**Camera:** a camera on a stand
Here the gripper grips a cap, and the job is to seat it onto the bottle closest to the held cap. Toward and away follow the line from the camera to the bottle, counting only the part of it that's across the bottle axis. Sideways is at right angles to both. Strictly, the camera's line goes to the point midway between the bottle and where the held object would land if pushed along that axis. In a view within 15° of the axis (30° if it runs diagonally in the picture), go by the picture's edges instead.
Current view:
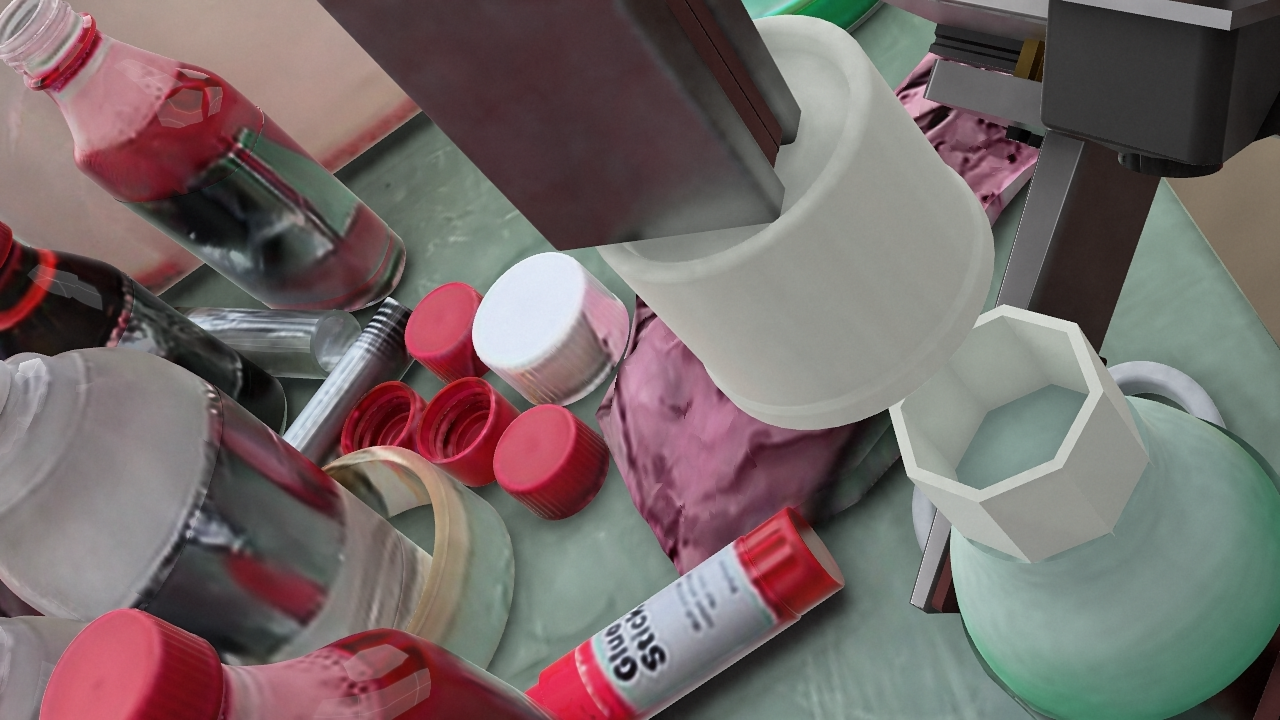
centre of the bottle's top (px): x=991, y=400
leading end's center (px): x=850, y=298
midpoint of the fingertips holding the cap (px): x=671, y=175
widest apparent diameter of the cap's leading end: 316 px
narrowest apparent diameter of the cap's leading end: 225 px
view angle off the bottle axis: 36.7°
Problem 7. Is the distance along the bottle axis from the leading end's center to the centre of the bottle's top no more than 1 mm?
no
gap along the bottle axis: 32 mm
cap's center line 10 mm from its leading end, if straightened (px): x=805, y=244
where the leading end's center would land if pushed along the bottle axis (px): x=972, y=444
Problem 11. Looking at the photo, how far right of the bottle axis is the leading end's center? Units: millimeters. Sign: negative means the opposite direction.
-5
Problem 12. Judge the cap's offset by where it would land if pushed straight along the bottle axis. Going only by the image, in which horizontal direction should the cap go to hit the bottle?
Rightward
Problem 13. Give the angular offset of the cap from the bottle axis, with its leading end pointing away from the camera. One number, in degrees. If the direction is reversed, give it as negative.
-1.5
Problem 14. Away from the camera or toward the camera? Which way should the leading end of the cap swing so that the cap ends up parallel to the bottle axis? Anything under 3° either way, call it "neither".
neither
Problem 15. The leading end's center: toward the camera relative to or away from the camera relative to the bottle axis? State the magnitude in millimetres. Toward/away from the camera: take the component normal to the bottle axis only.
toward, 3 mm
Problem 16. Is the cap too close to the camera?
Yes.
